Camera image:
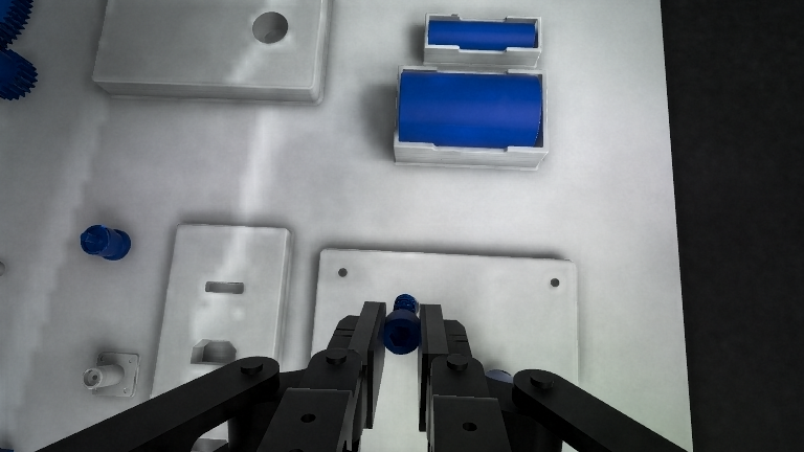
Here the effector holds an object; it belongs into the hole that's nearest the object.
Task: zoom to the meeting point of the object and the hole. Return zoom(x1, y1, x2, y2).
zoom(330, 260, 440, 370)
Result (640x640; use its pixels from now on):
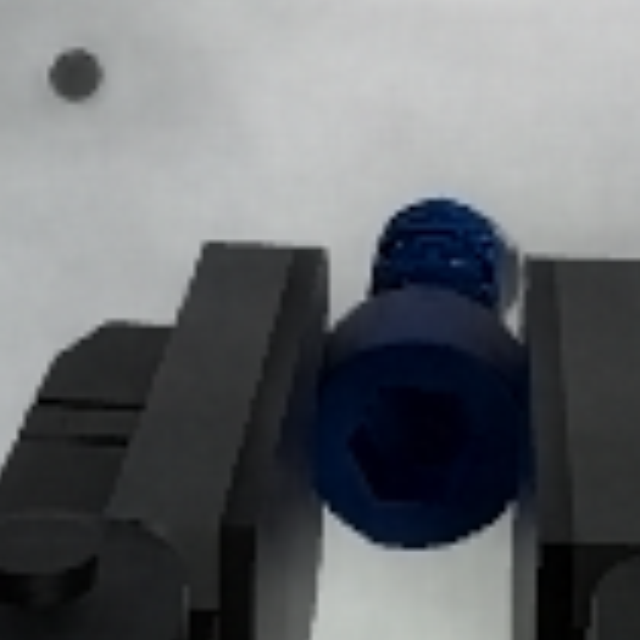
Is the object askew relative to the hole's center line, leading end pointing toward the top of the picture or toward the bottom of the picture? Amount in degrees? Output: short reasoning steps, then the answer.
Leading end at [438, 256]
20 mm back along its center line: [422, 384]
If it were straight, that would be at [432, 238]
The difference has a component of 145.1 px toward the bottom of the picture
At about 17.63 px/mm, that's 145.1 / 17.63 = 8.2 mm
Its rear end leans asin(8.2 / 20) = 24° that way, so its leading end points toward the top of the picture
=> up, 24°
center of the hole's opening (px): [457, 273]
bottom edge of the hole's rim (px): [458, 335]
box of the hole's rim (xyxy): [396, 211, 519, 335]
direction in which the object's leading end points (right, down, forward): [0.05, -0.21, 0.98]
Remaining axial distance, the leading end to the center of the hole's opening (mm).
Hard to tell when looking along the axis: roughly 15 to 37 mm. A look from the side would settle it.
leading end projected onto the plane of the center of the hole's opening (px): [444, 271]
